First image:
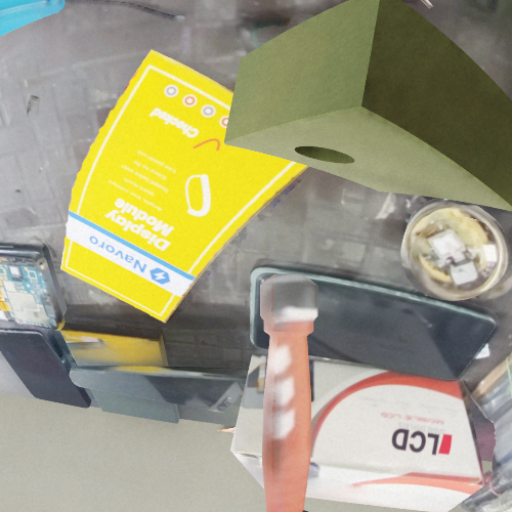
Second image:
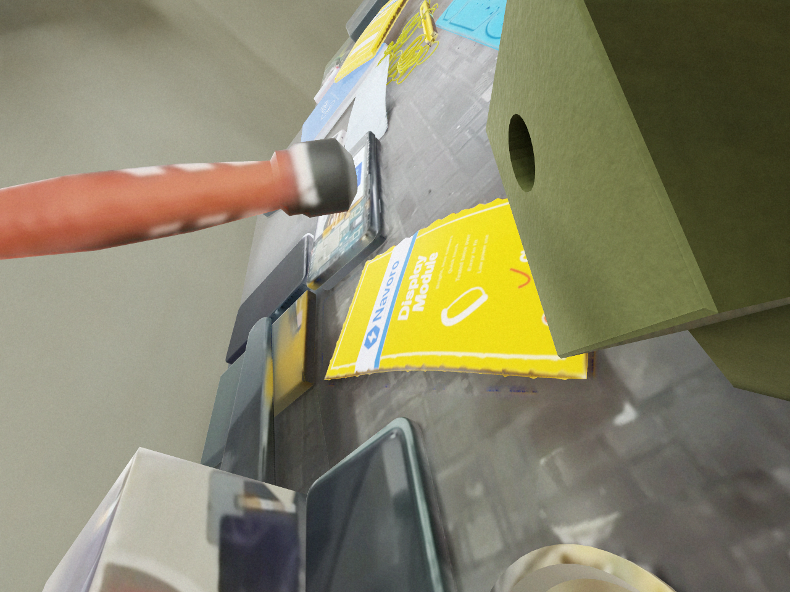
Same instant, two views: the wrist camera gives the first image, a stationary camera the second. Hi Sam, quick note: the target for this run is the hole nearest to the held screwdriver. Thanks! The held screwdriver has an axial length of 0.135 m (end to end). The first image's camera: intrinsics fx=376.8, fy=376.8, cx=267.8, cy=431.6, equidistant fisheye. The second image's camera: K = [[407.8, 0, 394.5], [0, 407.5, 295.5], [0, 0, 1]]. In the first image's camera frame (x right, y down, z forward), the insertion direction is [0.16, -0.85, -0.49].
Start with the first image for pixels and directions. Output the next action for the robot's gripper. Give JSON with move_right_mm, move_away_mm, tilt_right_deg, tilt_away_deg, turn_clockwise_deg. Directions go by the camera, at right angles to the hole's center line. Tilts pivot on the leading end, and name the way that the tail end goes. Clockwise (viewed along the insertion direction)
{"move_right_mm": 3.2, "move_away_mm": 3.6, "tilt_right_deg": -10, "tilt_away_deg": 11, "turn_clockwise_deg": 0}
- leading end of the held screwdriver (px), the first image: (289, 275)
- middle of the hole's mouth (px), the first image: (324, 155)
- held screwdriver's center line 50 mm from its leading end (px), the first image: (285, 454)
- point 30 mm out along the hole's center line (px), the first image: (304, 259)
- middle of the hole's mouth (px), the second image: (520, 154)
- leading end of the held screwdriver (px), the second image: (353, 173)
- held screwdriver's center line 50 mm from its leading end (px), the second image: (92, 210)
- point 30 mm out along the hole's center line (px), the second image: (380, 190)
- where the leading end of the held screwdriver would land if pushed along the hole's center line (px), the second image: (515, 131)
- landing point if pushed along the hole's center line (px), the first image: (312, 149)
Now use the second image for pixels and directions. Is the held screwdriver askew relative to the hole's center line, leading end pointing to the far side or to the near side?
far side
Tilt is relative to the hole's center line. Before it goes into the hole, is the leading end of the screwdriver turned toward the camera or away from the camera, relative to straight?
away
